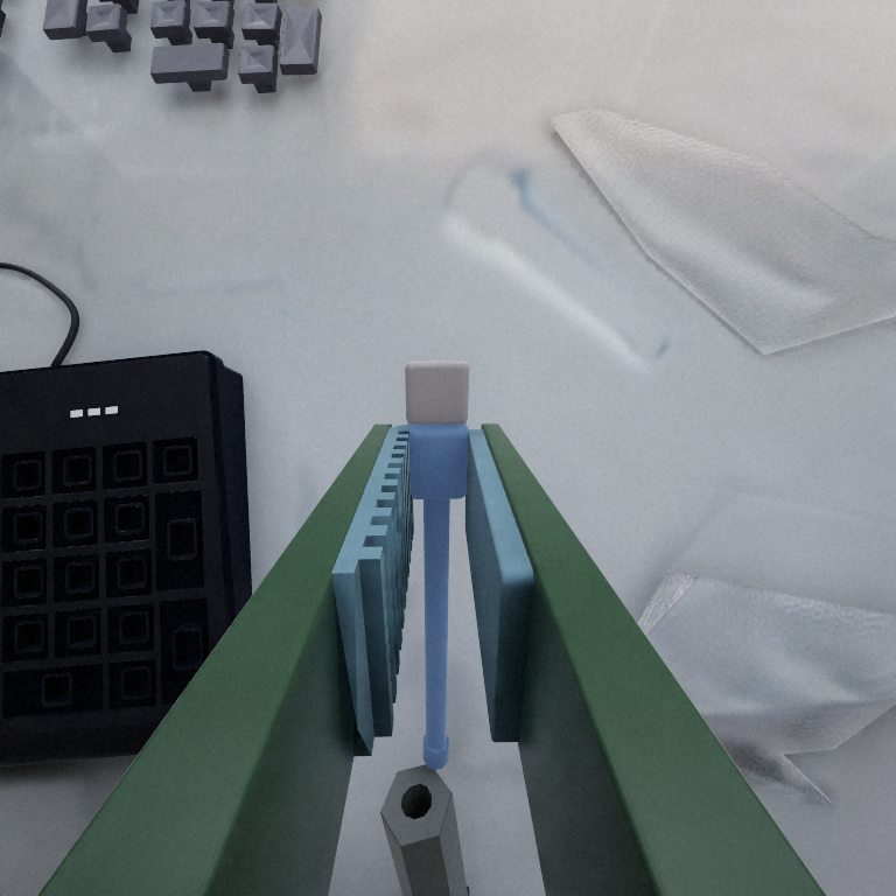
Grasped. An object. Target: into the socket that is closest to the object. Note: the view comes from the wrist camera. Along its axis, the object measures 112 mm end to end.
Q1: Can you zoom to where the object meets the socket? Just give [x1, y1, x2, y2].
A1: [350, 670, 540, 860]
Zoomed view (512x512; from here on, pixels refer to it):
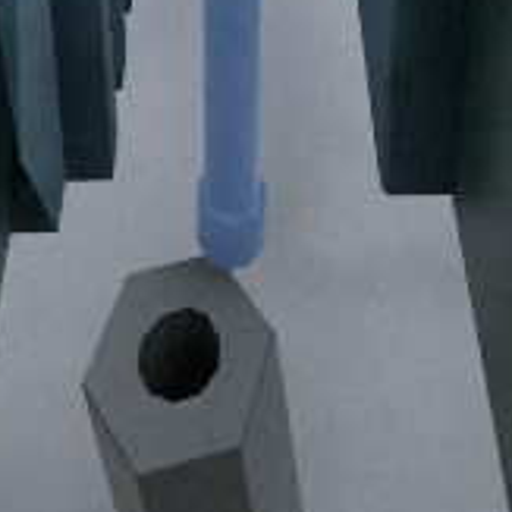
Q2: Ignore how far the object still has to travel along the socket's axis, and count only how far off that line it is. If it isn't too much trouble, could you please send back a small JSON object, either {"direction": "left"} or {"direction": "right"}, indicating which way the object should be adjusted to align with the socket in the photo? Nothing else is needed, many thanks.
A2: {"direction": "left"}
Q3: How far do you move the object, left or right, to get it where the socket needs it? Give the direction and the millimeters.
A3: 7.4 mm left
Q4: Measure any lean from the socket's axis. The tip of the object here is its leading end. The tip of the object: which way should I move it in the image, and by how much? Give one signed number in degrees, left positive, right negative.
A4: -5°
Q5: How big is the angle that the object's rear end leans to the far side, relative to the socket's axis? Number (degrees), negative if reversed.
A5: -2
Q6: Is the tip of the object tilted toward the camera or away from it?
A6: away
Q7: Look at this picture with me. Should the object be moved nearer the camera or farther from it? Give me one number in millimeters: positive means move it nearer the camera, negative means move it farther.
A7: +8.0 mm
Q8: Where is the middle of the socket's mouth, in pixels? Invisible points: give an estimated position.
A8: [179, 354]
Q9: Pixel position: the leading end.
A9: [232, 238]
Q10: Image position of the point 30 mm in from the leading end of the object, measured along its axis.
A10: [228, 39]
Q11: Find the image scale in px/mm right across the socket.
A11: 10.6
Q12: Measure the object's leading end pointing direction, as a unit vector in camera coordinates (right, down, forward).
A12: [0.00, 0.93, 0.37]
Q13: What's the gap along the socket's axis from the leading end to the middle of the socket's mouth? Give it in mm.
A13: 0.9 mm
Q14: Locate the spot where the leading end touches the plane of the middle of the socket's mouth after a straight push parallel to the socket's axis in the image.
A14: [232, 243]
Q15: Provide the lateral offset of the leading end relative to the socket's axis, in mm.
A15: 10.8 mm
